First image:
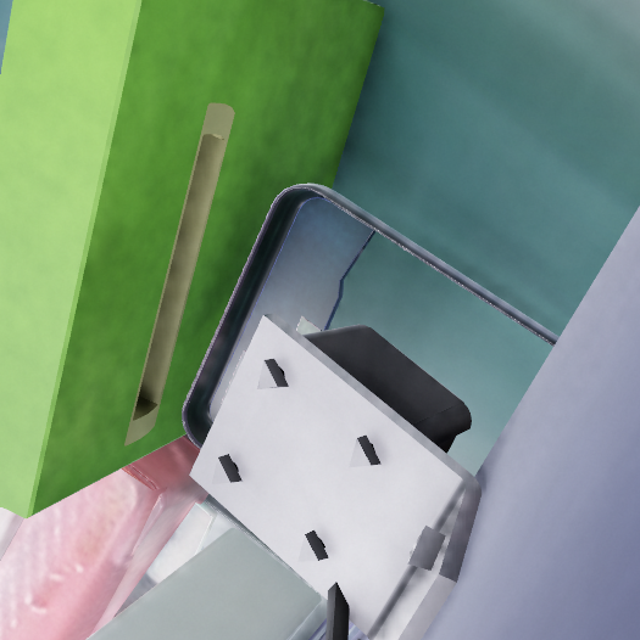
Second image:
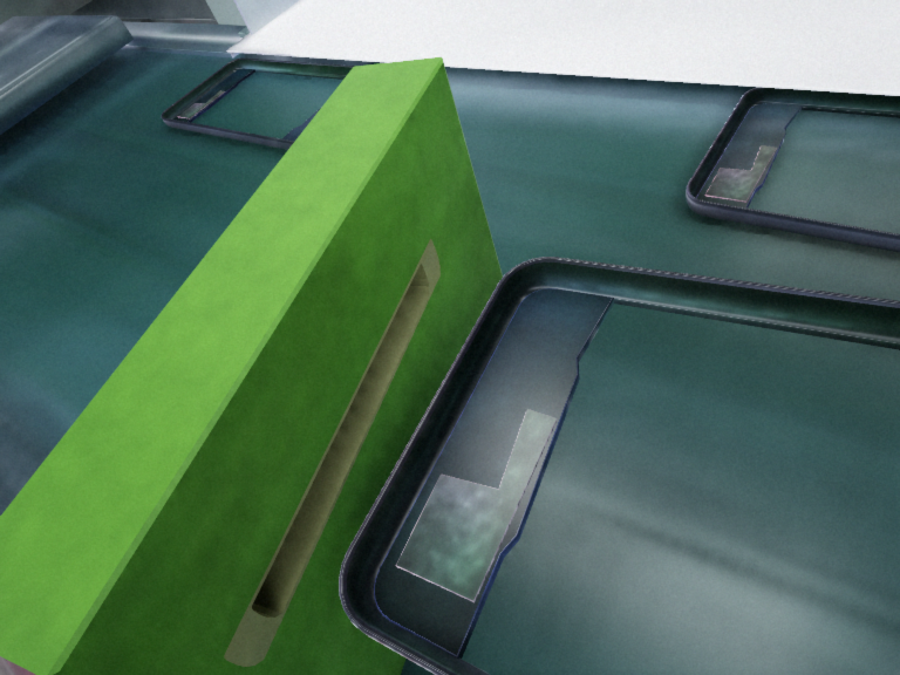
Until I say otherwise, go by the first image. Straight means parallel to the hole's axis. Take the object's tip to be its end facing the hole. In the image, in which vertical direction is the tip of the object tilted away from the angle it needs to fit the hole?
Up
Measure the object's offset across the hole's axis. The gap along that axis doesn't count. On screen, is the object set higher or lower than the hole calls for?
higher
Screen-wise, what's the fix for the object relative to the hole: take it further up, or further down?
Take it further down on the screen.
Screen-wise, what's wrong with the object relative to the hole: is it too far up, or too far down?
It's too far up on the screen.
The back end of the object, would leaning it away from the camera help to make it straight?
No
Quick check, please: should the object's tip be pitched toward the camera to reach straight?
No
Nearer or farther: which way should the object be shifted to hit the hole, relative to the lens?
Farther
